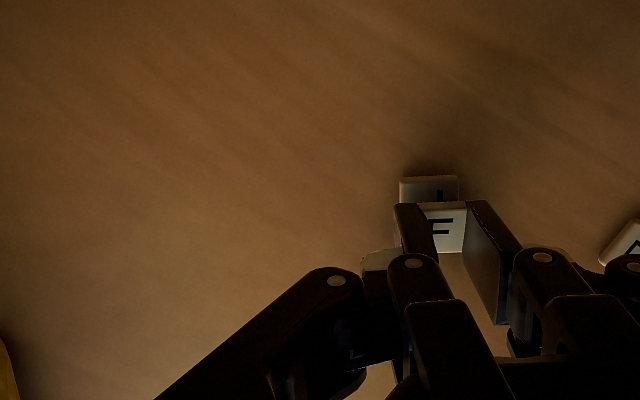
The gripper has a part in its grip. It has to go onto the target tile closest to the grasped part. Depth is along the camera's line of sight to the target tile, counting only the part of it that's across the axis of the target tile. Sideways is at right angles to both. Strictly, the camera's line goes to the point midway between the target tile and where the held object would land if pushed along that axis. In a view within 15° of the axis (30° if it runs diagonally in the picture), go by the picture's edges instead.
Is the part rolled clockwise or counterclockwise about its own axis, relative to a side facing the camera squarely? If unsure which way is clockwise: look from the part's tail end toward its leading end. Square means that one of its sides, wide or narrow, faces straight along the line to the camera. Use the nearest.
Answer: Clockwise
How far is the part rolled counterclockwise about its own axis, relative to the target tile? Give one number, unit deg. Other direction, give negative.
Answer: -1
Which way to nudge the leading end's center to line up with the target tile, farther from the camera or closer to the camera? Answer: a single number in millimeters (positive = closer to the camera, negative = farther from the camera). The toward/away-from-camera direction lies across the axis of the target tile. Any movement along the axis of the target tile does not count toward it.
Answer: +5
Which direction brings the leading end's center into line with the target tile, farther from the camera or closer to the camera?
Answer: Closer
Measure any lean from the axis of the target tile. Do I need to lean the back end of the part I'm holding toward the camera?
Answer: Yes.
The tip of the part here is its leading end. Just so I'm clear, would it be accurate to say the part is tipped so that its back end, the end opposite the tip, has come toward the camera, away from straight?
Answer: No
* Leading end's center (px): [437, 224]
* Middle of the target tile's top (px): [429, 206]
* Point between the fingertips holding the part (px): [438, 229]
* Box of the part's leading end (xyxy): [406, 199, 470, 247]
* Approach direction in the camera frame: [0.01, -0.37, 0.93]
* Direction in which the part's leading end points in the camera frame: [-0.01, -0.61, 0.80]
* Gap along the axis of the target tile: 4 mm
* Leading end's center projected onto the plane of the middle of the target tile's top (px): [434, 219]
